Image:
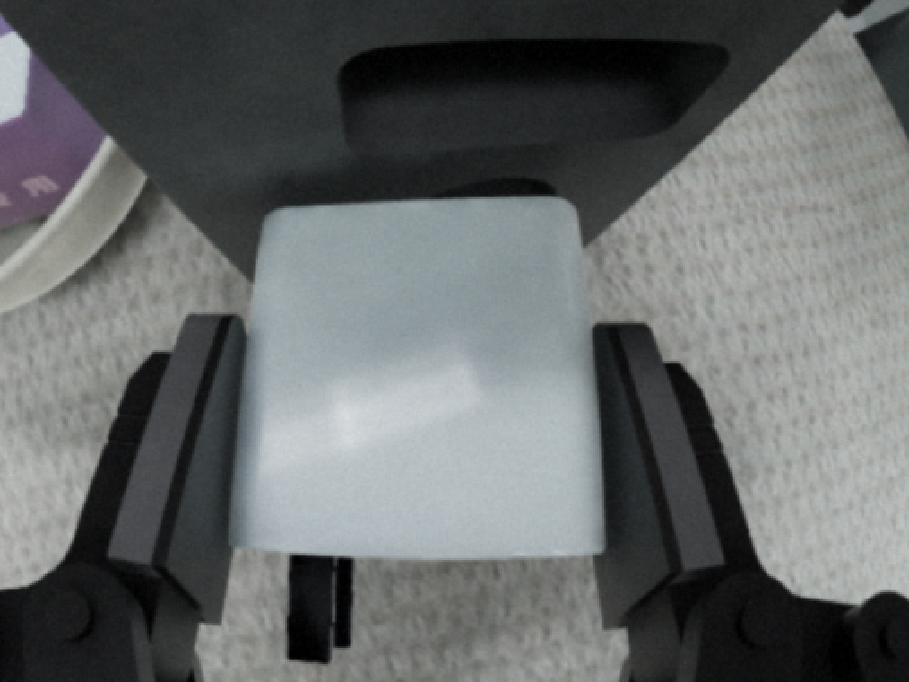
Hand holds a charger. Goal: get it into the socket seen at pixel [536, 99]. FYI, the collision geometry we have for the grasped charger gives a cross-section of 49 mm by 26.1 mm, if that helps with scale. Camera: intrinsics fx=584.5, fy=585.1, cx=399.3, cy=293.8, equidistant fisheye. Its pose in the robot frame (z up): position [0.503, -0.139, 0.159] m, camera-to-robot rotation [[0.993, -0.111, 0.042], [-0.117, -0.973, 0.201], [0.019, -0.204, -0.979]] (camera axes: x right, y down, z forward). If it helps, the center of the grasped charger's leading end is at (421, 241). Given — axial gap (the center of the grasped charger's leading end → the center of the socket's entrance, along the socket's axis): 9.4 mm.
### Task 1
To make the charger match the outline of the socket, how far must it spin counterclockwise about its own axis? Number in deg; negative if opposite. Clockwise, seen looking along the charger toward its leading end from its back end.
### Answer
-7

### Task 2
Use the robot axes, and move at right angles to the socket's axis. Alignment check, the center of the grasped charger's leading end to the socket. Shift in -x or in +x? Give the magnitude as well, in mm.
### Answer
+x, 15 mm

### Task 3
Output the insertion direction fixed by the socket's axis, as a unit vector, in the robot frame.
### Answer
[0.00, 1.00, 0.00]

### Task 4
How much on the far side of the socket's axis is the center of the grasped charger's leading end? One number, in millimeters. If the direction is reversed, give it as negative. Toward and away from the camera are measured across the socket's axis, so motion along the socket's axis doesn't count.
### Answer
24

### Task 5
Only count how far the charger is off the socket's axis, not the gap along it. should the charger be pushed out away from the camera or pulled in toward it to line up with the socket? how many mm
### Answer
pulled in toward the camera, 24 mm

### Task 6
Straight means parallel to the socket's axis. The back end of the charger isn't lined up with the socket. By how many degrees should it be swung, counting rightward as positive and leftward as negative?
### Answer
+5°

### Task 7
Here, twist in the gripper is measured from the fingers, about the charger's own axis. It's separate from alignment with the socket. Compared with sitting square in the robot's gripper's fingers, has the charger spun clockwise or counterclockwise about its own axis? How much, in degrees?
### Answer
counterclockwise, 7°

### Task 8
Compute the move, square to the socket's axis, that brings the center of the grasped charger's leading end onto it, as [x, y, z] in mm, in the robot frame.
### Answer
[14.7, 0.0, 27.6]

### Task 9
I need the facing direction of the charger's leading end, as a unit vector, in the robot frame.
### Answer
[0.14, 0.97, -0.21]

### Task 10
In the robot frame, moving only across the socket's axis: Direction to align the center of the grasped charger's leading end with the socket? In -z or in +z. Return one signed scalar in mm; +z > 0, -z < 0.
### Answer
28

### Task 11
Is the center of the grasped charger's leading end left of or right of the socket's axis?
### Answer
left

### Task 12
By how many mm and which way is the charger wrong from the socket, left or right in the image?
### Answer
20 mm left

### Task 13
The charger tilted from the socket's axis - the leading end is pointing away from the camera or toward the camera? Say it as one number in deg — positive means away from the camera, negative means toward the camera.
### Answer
14
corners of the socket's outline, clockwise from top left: (332, 52), (745, 46), (661, 138), (348, 160)
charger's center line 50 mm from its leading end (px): (417, 562)
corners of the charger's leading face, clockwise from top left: (253, 207), (581, 193), (560, 272), (298, 280)
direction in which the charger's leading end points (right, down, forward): [0.02, -0.91, 0.41]
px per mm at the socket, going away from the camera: 3.7
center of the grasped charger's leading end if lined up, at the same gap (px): (551, 165)
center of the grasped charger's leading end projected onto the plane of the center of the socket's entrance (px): (414, 188)
